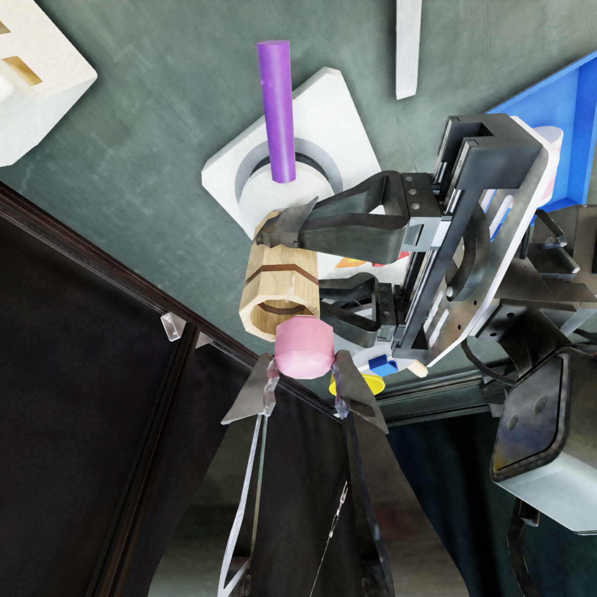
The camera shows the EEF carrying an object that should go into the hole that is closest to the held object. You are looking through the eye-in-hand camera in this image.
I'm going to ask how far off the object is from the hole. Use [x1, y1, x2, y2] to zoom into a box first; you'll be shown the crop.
[190, 260, 420, 490]
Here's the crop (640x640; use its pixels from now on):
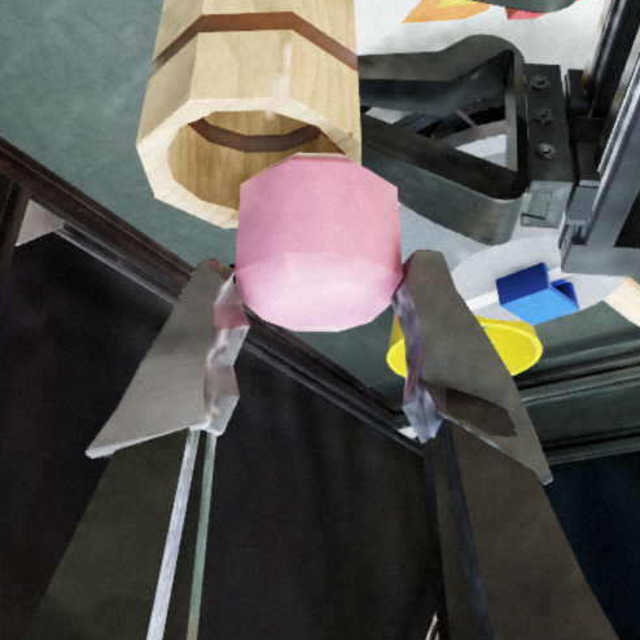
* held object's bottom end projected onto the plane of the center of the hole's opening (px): (317, 151)
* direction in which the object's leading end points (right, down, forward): [0.02, -0.82, 0.58]
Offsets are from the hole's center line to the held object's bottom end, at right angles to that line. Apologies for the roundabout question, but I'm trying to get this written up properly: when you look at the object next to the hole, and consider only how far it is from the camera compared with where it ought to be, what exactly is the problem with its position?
It's too close to the camera
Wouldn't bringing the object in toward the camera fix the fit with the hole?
No
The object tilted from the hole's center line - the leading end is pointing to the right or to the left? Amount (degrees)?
0°
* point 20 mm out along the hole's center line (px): (246, 262)
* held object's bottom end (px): (317, 179)
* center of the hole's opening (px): (252, 170)
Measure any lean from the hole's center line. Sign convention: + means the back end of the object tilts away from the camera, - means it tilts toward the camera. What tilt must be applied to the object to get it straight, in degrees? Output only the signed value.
-6
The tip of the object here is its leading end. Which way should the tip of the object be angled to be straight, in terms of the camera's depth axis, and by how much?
Away from the camera, 6°
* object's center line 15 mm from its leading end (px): (317, 255)
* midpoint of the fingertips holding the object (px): (321, 258)
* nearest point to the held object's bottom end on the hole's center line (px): (250, 198)
